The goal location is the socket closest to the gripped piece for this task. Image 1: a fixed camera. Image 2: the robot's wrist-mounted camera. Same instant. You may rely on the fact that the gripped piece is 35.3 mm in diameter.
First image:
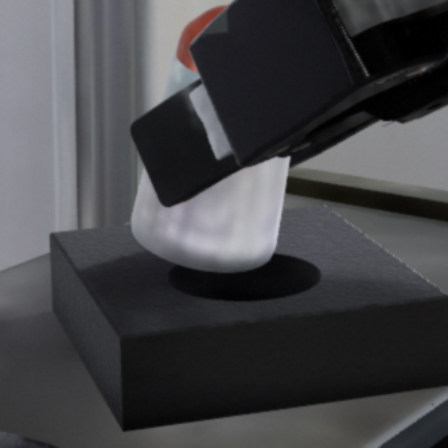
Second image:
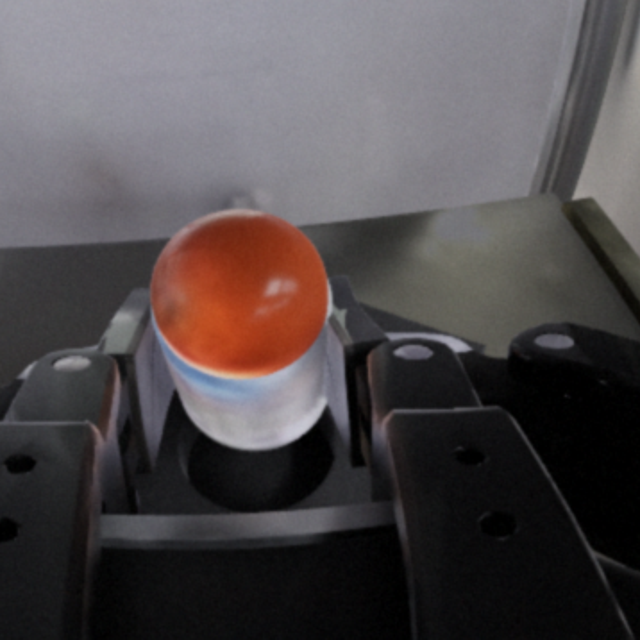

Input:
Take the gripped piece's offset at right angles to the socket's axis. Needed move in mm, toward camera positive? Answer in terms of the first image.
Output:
8.8 mm

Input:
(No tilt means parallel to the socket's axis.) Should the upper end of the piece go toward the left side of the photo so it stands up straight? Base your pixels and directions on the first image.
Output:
Yes

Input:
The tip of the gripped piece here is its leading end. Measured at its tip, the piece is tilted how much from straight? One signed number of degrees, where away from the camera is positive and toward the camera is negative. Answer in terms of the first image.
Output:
+8.9°

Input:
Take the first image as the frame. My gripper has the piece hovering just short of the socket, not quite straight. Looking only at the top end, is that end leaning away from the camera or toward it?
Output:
Toward the camera.

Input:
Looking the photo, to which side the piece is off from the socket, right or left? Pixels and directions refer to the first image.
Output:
Left
